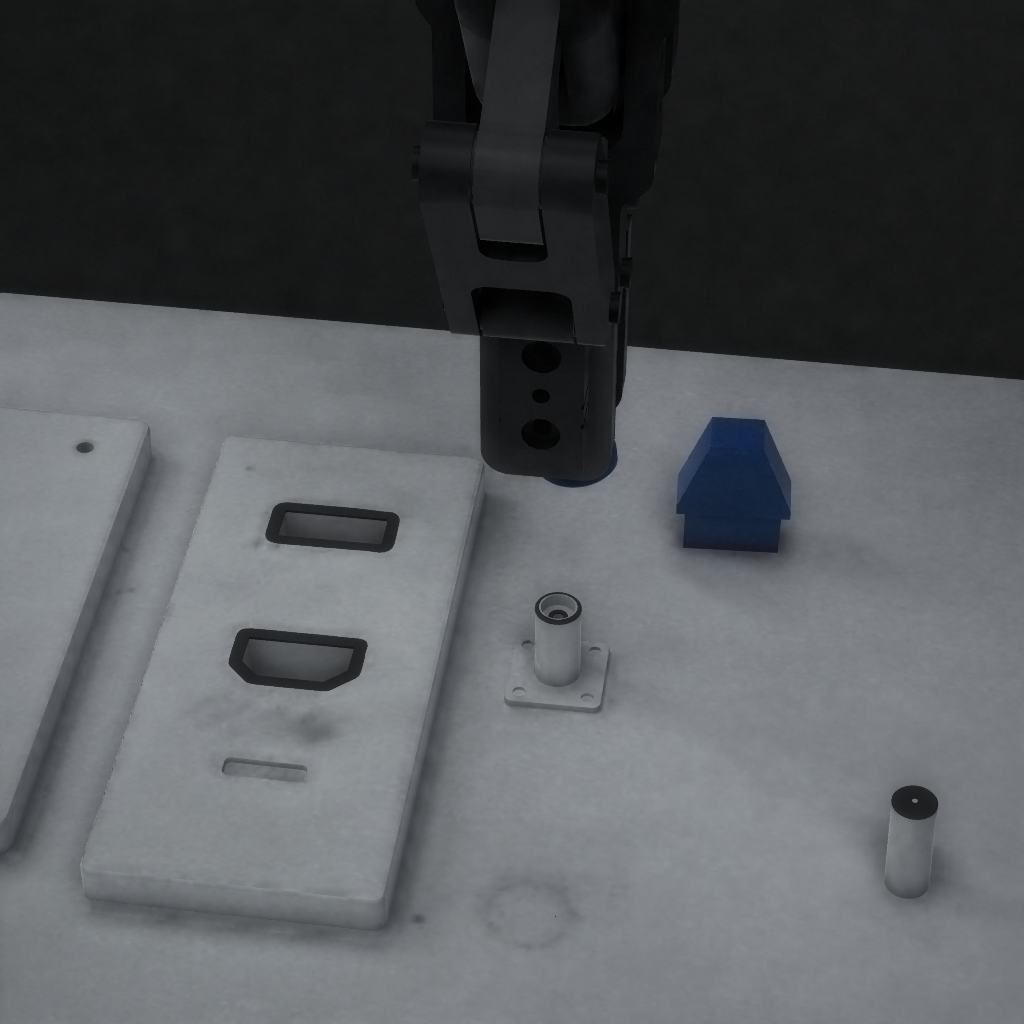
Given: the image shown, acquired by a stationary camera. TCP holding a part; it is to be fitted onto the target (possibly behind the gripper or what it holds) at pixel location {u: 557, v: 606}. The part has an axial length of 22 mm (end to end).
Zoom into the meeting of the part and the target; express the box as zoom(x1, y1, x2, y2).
zoom(400, 360, 730, 690)
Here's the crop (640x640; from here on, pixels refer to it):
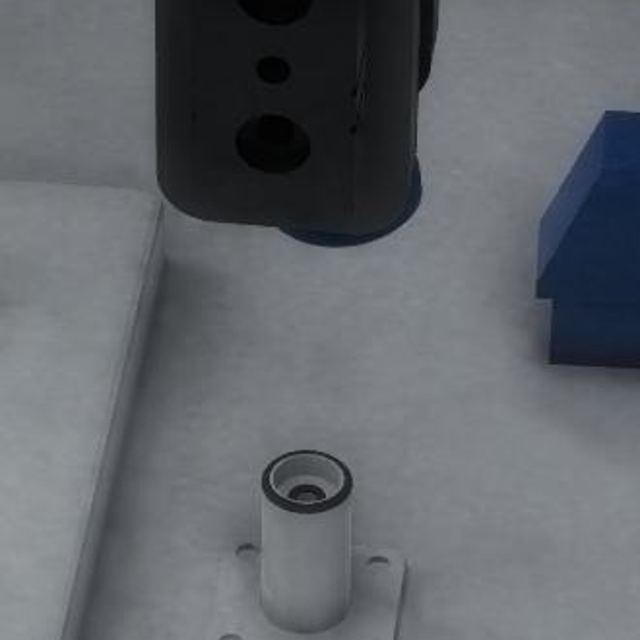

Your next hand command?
Swing the part's rear end 8° right, pivoting on its leading end. Shift the part 3 mm left and 8 mm closer to the camera. Then push it straight on.

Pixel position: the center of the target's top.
(306, 478)

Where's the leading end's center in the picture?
(343, 201)

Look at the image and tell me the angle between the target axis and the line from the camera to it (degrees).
49°

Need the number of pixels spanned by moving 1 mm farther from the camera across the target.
7.3

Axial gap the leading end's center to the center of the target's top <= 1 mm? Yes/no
No

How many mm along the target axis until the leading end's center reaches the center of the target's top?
26 mm

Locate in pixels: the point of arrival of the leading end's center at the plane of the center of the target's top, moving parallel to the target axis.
(336, 420)

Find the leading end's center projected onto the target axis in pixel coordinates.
(312, 257)
